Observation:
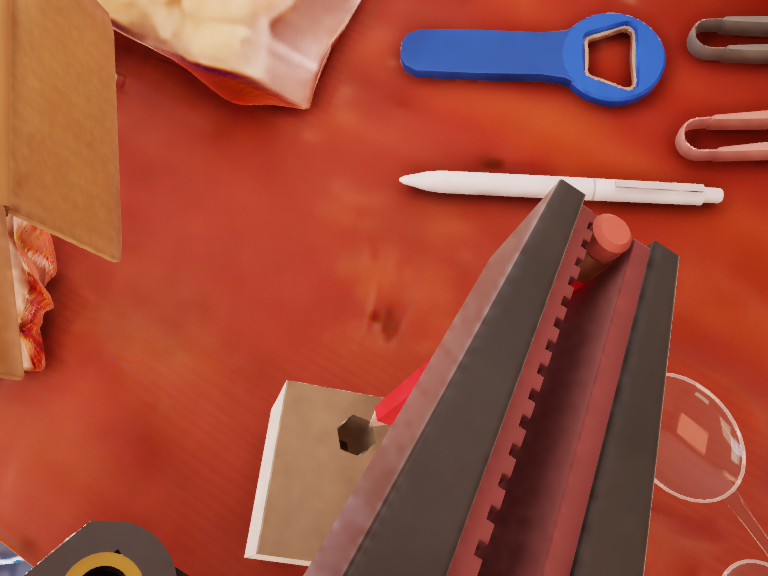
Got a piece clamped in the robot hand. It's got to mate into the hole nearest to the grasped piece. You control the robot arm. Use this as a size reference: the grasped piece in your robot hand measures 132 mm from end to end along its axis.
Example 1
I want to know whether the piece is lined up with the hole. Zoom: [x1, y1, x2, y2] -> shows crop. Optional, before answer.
[310, 370, 410, 470]
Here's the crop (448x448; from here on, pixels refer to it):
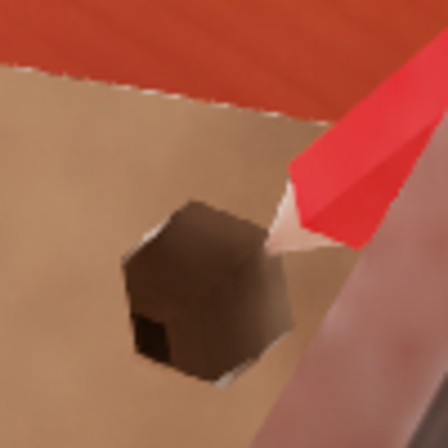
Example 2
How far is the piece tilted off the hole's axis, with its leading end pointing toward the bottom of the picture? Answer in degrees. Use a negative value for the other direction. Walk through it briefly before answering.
Leading end at (267, 250)
30 mm back along its center line: (403, 141)
If it were straight, that would be at (382, 157)
The difference has a component of 16.7 px toward the top of the picture
At about 16.3 px/mm, that's 16.7 / 16.3 = 1.0 mm
Its tail end leans asin(1.0 / 30) = 2° that way, so its leading end points toward the bottom of the picture
Final answer: +2
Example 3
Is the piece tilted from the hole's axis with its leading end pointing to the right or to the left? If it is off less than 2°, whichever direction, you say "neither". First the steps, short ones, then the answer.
Leading end at (267, 250)
30 mm back along its center line: (403, 141)
If it were straight, that would be at (382, 157)
The difference has a component of 21.6 px to the right
At about 15.93 px/mm, that's 21.6 / 15.93 = 1.4 mm
Its tail end leans asin(1.4 / 30) = 3° that way, so its leading end points to the left
Final answer: left
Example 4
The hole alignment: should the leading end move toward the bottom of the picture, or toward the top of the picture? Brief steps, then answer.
Leading end at (267, 250), hole at (207, 292)
Gap along the axis ≈ 4.6 mm
Pushed straight in, it lands at (252, 262)
Its miss has a component of 32.3 px toward the top of the picture
Scale that way ≈ 14.34 px/mm
Offset = 32.3 / 14.34 = 2.3 mm
Final answer: down
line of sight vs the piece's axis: 20°
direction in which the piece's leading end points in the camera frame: [-0.29, 0.39, 0.87]
